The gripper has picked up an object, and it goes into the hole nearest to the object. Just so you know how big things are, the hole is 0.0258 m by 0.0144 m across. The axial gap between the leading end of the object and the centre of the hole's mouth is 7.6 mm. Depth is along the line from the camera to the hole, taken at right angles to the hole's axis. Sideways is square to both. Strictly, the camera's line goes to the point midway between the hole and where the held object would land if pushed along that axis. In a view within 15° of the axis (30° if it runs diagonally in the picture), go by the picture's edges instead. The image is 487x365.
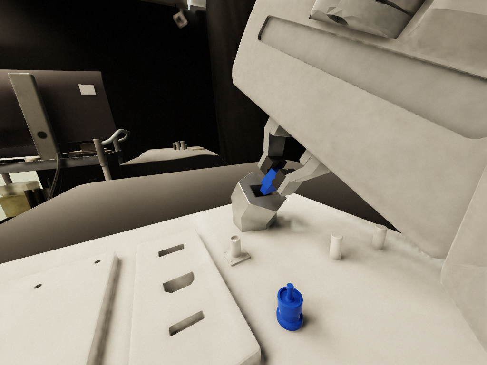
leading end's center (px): (269, 189)
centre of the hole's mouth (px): (263, 190)
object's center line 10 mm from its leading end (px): (272, 182)
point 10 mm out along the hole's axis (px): (267, 183)
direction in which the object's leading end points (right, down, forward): [-0.23, 0.70, 0.68]
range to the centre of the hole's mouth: 17.6 cm
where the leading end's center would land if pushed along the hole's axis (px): (265, 194)
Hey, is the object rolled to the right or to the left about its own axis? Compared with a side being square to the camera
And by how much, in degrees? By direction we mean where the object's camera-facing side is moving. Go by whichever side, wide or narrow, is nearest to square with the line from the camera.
31 degrees left
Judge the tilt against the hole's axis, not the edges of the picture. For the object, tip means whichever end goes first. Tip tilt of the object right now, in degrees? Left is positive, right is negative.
-6°
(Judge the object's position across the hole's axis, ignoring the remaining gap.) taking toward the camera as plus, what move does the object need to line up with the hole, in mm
-4.1 mm
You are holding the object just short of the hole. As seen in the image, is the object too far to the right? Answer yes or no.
Yes
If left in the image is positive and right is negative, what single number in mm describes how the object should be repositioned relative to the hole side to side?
+4.7 mm
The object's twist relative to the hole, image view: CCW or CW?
CCW
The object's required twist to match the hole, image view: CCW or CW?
CW
